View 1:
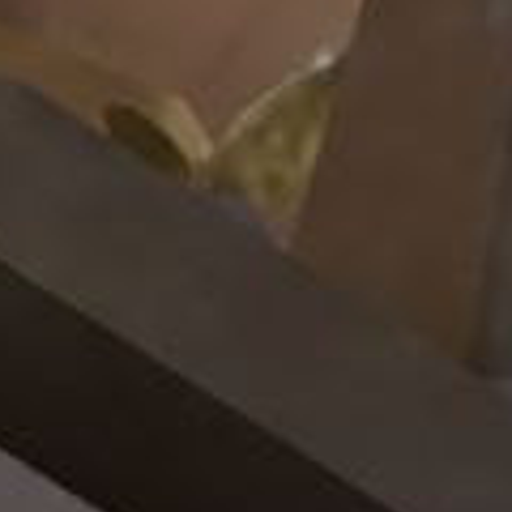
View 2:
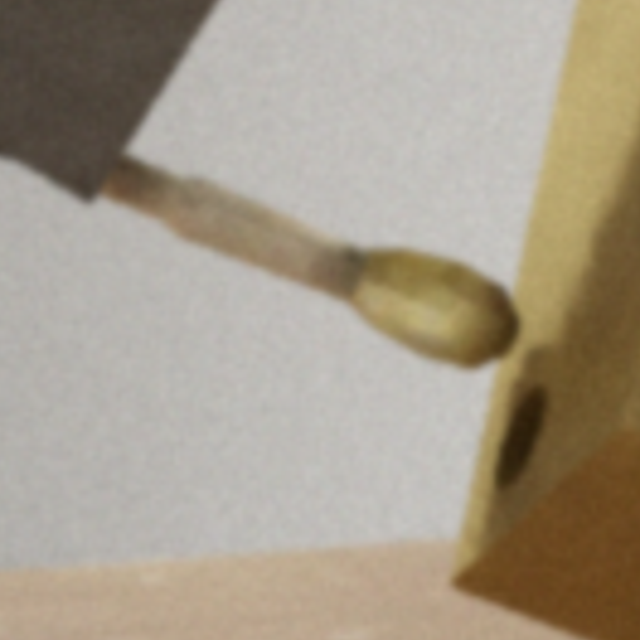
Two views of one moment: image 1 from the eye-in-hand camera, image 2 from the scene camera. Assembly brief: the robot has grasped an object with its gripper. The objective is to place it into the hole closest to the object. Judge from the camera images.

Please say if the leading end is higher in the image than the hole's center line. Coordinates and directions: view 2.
Yes
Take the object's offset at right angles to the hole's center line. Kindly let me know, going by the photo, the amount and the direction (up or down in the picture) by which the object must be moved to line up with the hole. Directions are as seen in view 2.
Down, 5.1 mm
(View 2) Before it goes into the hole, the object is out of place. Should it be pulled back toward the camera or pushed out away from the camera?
Pulled back
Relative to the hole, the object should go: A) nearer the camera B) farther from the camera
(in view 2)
A
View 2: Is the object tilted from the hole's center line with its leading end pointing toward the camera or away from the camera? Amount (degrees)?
Away, 5°
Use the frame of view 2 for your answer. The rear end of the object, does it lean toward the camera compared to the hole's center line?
Yes
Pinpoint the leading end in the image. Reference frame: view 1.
[227, 215]
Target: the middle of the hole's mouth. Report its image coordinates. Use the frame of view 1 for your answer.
[148, 145]
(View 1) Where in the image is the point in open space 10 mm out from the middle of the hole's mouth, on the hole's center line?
[263, 18]
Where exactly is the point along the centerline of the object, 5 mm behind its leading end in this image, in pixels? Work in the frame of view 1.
[279, 146]
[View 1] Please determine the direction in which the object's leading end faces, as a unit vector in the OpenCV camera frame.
[-0.60, 0.78, 0.15]
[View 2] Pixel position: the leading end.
[511, 338]
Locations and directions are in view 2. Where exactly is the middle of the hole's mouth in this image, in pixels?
[520, 437]
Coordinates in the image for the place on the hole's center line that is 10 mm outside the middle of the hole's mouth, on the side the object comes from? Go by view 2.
[365, 375]
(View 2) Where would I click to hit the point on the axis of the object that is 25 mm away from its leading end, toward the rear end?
[134, 183]
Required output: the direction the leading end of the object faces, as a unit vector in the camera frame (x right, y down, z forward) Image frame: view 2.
[0.86, 0.36, 0.35]
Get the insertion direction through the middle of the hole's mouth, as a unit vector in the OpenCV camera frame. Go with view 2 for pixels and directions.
[0.89, 0.36, 0.27]
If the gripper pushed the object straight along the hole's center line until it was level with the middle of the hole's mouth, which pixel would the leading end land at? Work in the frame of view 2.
[533, 347]
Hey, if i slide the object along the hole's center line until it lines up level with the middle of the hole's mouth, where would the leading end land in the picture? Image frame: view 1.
[210, 233]
